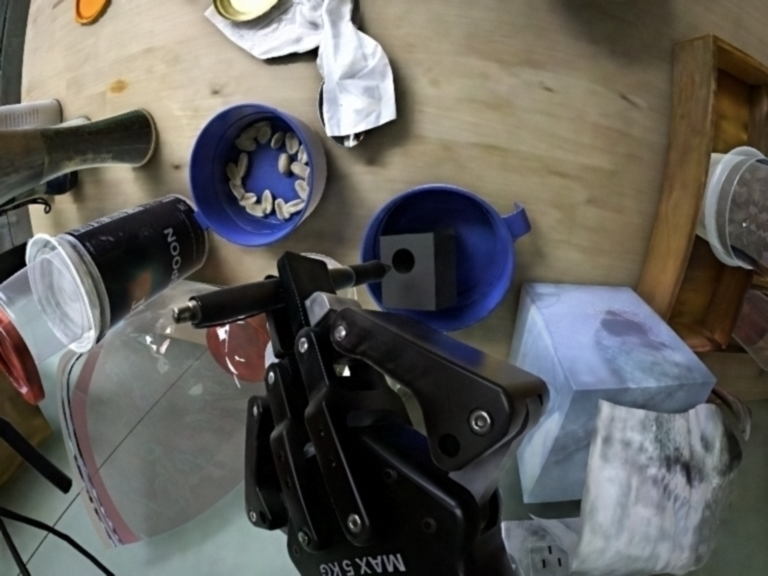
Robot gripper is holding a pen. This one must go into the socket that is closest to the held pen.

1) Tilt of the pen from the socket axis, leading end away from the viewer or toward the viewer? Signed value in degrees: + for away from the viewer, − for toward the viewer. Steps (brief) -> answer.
Leading end at [389, 267]
50 mm back along its center line: [341, 278]
If it were straight, that would be at [336, 272]
The difference has a component of 4.2 px toward the viewer
At about 1.56 px/mm, that's 4.2 / 1.56 = 2.7 mm
Its tail end leans asin(2.7 / 50) = 3° that way, so its leading end points away from the viewer
Answer: 3
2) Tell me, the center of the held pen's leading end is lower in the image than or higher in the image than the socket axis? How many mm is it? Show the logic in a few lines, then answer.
Leading end at [389, 267], socket at [403, 261]
Gap along the axis ≈ 18.2 mm
Pushed straight in, it lands at [404, 266]
Its miss has a component of 5.6 px toward the bottom of the picture
Scale that way ≈ 1.54 px/mm
Offset = 5.6 / 1.54 = 3.6 mm
Answer: 3.6 mm lower
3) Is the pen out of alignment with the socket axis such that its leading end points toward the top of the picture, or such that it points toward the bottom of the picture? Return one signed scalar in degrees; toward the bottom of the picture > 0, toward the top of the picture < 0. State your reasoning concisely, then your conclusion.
Leading end at [389, 267]
50 mm back along its center line: [341, 278]
If it were straight, that would be at [336, 272]
The difference has a component of 6.2 px toward the bottom of the picture
At about 2.05 px/mm, that's 6.2 / 2.05 = 3.0 mm
Its tail end leans asin(3.0 / 50) = 3° that way, so its leading end points toward the top of the picture
Answer: -3
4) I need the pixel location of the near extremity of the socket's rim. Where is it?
[414, 260]
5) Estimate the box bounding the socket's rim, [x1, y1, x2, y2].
[391, 248, 414, 274]
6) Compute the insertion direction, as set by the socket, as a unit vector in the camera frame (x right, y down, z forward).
[0.54, -0.09, 0.84]
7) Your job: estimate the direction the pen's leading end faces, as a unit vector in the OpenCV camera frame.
[0.49, -0.15, 0.86]
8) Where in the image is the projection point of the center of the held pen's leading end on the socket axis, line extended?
[388, 262]
